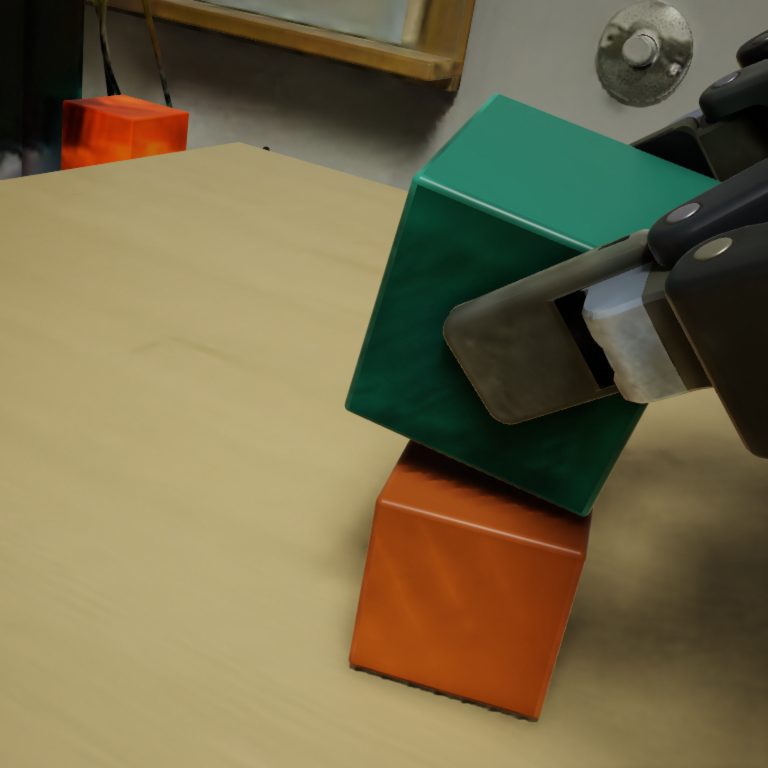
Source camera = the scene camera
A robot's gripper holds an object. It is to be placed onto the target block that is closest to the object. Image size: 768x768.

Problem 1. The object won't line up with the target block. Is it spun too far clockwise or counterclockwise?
It's spun 3° too far clockwise.
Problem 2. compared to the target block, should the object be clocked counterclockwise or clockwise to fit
counterclockwise
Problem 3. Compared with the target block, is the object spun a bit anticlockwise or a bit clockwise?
clockwise
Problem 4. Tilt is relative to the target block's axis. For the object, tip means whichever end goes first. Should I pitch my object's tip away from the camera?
No.
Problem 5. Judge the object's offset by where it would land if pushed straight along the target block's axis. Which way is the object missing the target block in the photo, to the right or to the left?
It's missing it to the left.
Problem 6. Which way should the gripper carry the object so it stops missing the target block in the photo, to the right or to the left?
It should carry it to the right.
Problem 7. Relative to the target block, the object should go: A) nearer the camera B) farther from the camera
A
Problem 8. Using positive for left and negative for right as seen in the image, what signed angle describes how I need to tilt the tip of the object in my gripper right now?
-9°
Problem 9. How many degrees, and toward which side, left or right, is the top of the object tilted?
9 degrees, right
